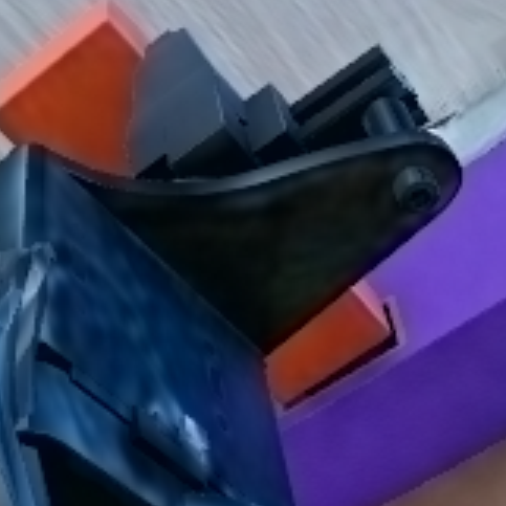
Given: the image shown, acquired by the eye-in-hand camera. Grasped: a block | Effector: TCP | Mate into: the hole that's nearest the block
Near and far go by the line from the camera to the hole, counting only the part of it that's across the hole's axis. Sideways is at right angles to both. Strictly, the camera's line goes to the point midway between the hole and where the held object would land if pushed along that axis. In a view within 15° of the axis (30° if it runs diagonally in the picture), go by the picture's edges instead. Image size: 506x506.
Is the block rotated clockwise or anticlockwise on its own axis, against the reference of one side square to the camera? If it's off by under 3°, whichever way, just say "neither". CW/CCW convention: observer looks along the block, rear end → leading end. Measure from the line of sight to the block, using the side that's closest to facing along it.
Clockwise
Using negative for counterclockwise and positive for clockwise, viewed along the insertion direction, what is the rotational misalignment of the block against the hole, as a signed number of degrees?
-3°
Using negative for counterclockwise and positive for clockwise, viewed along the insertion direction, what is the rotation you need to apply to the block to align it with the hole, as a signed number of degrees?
+3°
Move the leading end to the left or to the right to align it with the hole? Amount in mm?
0 mm
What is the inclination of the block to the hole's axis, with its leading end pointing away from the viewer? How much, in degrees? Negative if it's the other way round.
-3
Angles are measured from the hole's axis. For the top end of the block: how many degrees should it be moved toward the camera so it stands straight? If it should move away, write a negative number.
+3°
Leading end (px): (331, 352)
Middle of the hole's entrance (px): (335, 356)
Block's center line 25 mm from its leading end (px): (259, 277)
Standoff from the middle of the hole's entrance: 2 mm
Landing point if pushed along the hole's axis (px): (335, 357)
